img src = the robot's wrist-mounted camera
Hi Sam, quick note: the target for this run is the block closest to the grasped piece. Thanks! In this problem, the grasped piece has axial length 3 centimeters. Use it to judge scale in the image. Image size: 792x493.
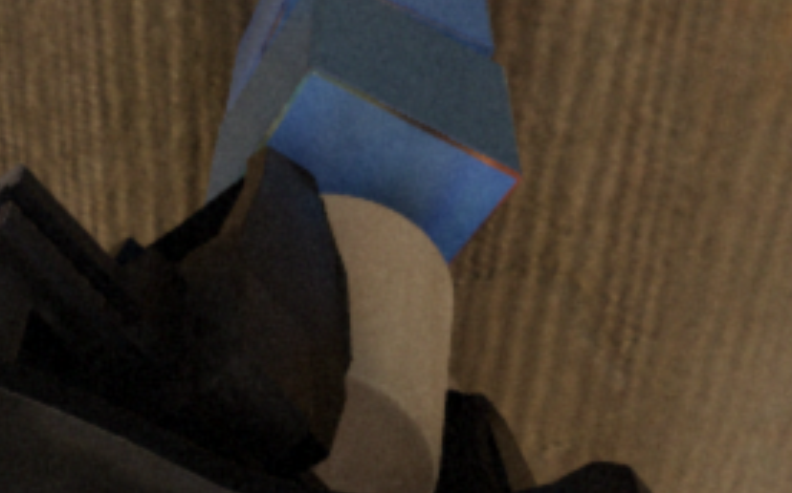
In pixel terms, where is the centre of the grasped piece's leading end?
[333, 289]
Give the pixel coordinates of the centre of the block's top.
[356, 210]
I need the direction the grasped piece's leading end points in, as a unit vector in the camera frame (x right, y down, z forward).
[0.17, -0.58, 0.79]
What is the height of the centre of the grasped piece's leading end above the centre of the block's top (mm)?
4.8
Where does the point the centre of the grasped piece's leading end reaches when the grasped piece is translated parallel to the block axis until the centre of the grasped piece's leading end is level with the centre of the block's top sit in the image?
[334, 267]
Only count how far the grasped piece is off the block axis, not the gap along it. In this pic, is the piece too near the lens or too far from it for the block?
Too far
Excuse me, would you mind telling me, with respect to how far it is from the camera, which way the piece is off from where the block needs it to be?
Too far from the camera
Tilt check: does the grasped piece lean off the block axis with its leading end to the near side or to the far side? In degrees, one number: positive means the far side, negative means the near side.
-4
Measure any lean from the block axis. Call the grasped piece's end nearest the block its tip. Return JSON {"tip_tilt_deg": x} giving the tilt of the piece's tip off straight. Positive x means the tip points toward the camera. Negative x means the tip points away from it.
{"tip_tilt_deg": 4}
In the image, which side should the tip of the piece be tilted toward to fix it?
Left
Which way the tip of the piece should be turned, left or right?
It should be turned to the left.
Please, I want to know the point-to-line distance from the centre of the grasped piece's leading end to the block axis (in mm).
8.8
